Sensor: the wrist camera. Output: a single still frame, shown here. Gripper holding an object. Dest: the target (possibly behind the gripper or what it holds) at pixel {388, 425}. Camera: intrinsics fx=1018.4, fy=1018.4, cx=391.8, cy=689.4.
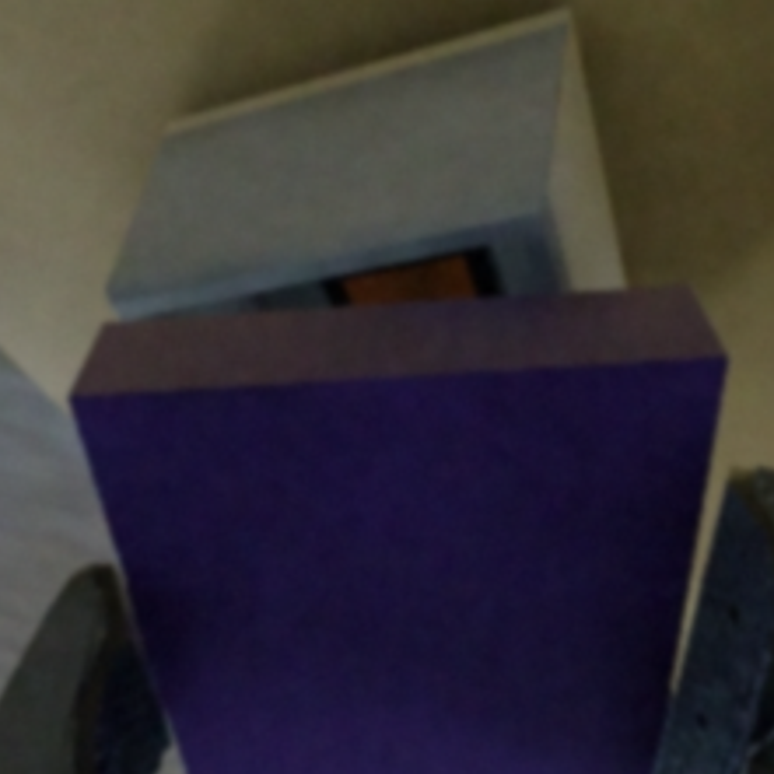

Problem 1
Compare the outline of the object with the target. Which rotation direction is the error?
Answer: Clockwise
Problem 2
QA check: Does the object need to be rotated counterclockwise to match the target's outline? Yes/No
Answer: Yes
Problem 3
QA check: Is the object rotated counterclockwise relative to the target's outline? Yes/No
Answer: No
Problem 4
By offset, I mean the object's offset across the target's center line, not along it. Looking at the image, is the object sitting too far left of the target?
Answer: No
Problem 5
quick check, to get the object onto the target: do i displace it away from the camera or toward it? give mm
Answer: toward the camera, 2 mm
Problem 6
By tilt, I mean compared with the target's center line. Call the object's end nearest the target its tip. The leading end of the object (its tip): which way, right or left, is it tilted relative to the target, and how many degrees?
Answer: Left, 6°
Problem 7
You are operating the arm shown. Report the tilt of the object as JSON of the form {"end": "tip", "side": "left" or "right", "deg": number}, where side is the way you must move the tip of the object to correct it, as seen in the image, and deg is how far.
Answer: {"end": "tip", "side": "right", "deg": 6}
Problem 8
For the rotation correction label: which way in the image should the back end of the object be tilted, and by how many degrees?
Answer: Left, 6°
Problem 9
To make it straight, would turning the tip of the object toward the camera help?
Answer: Yes
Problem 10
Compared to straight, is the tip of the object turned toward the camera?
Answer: No
